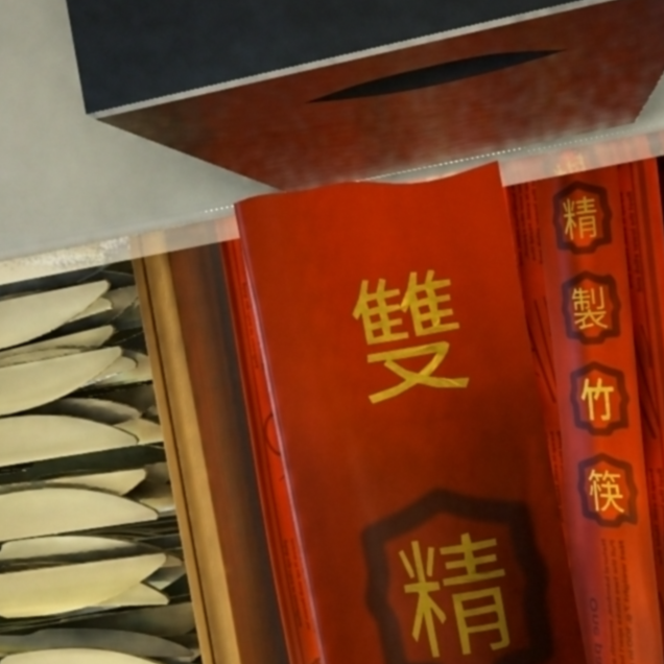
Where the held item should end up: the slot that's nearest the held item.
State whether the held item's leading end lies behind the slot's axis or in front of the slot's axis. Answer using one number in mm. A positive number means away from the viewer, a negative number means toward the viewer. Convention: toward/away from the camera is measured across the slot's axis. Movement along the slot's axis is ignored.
-9.9
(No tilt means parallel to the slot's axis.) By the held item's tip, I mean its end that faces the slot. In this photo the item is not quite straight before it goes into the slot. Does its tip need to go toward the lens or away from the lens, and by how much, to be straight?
Away from the lens, 4°
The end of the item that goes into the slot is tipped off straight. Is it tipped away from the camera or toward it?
toward
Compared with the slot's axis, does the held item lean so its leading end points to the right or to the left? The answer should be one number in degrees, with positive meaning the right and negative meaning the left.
0
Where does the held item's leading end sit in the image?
(362, 176)
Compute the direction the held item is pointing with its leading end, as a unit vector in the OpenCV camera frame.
[-0.18, -0.98, -0.05]
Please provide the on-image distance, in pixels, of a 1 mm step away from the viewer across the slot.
2.4
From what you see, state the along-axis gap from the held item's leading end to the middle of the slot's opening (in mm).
11.2
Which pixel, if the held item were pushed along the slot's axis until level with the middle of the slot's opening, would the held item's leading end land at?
(342, 66)
